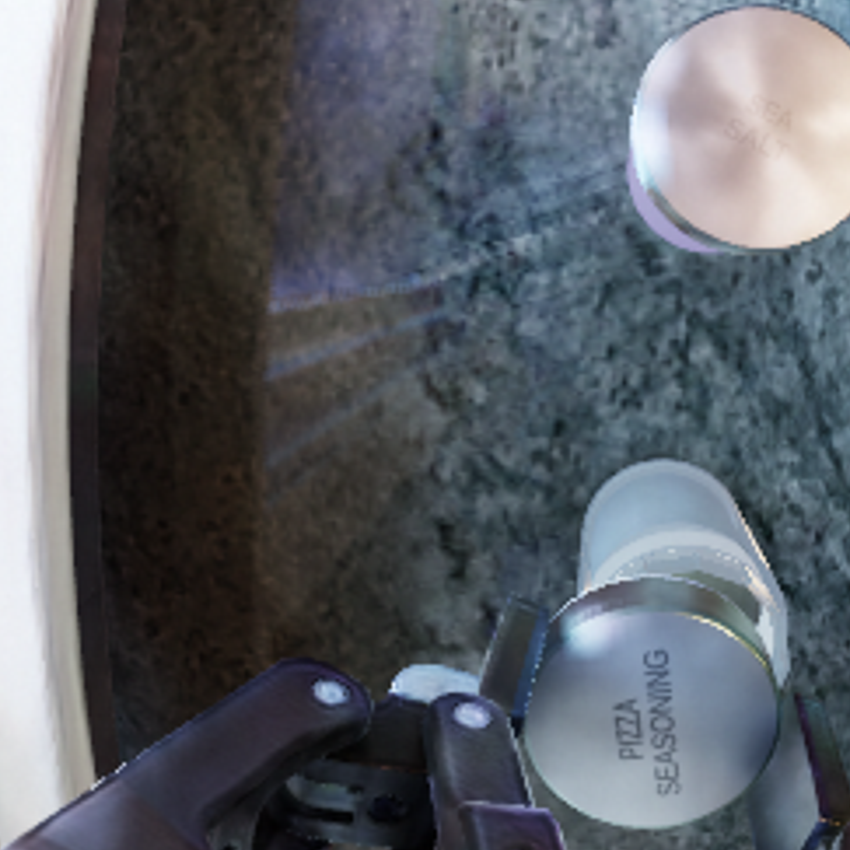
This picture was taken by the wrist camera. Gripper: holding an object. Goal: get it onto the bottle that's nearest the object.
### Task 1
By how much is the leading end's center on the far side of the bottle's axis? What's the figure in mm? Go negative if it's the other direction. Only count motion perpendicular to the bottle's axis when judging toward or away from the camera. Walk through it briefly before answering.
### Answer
Leading end at [649, 688], bottle at [688, 661]
Gap along the axis ≈ 5.9 mm
Pushed straight on, it lands at [647, 675]
Its miss has a component of 7.4 px farther from the camera
Scale that way ≈ 4.89 px/mm
Offset = 7.4 / 4.89 = 1.5 mm
=> 1.5
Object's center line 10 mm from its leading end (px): [652, 714]
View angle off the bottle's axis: 23 degrees
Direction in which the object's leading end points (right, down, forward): [-0.08, -0.21, 0.97]
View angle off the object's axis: 28 degrees
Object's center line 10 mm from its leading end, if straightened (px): [651, 711]
